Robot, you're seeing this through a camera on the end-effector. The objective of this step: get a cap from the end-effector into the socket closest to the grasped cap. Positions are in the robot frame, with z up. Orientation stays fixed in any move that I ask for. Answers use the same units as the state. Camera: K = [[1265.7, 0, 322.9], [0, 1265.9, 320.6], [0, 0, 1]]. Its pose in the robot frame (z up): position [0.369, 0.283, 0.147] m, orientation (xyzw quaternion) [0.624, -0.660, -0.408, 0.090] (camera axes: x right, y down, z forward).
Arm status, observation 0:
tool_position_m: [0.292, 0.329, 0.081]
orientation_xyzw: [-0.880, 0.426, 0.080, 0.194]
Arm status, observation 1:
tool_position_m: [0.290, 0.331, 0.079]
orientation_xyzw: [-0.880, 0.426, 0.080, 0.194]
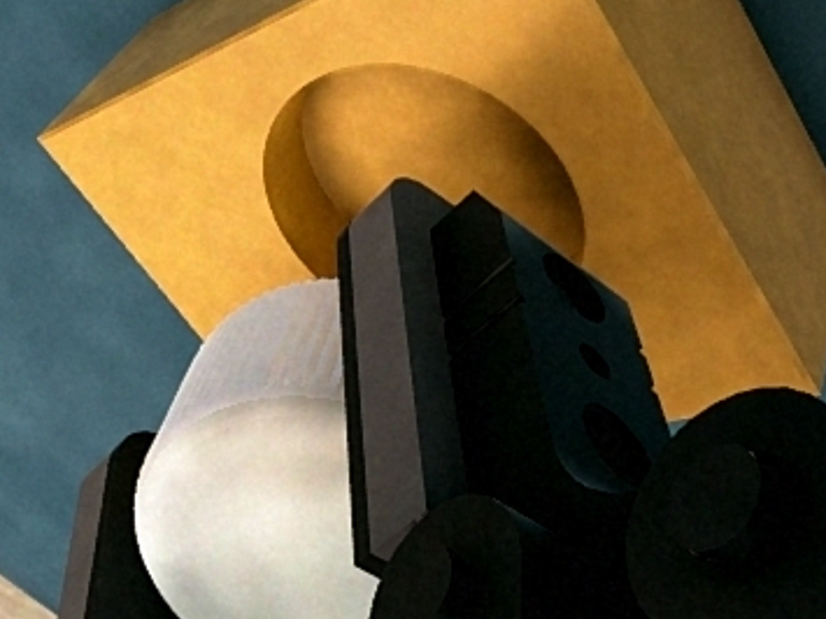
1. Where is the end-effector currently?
[0.290, 0.331, 0.079]
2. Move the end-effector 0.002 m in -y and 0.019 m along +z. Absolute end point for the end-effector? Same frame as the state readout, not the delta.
[0.290, 0.329, 0.098]
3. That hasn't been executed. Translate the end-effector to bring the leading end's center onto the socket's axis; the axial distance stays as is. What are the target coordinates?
[0.292, 0.336, 0.079]
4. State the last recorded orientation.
[-0.880, 0.426, 0.080, 0.194]
